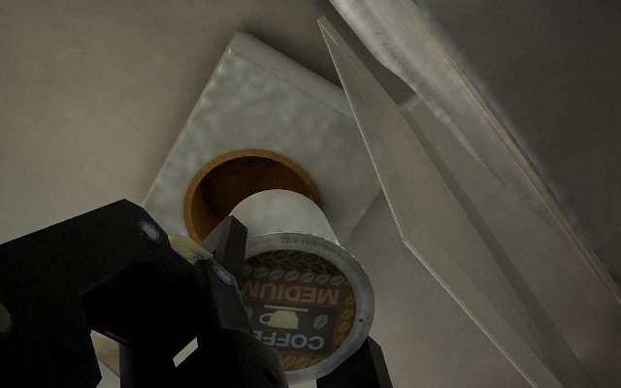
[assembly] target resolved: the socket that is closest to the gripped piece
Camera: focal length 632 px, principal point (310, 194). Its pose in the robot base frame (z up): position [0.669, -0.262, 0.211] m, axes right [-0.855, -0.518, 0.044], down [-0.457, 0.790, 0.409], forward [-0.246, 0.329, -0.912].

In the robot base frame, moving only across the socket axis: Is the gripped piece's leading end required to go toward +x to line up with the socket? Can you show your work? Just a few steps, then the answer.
Move to the right ≈ -8.3 mm, along [-0.89, -0.45, 0.00]
Move away from the viewer ≈ -4.1 mm, along [-0.45, 0.89, 0.00]
x: -8.3 × -0.89 + -4.1 × -0.45 = 9.2 mm
Final answer: yes
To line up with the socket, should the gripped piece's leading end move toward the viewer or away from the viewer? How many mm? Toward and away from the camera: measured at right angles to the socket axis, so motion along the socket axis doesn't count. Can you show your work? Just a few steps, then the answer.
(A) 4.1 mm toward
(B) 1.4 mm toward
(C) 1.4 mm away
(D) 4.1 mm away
Leading end at (276, 237), socket at (253, 213)
Gap along the axis ≈ 9.1 mm
Pushed straight in, it lands at (276, 225)
Its miss has a component of 10.5 px away from the viewer
Scale that way ≈ 2.54 px/mm
Offset = 10.5 / 2.54 = 4.1 mm
Final answer: A
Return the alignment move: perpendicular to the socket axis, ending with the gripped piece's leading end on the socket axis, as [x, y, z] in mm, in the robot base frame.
[9.3, 0.1, 0.0]
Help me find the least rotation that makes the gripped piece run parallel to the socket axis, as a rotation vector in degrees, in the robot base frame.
[-2, 3, 0]
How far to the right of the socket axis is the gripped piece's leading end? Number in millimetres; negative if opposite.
8.3
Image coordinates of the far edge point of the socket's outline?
(251, 267)
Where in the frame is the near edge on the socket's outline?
(255, 156)
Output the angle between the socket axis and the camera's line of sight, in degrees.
26°
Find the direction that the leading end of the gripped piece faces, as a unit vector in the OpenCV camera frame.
[-0.10, -0.41, 0.91]
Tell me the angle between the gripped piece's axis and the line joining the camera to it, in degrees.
28°
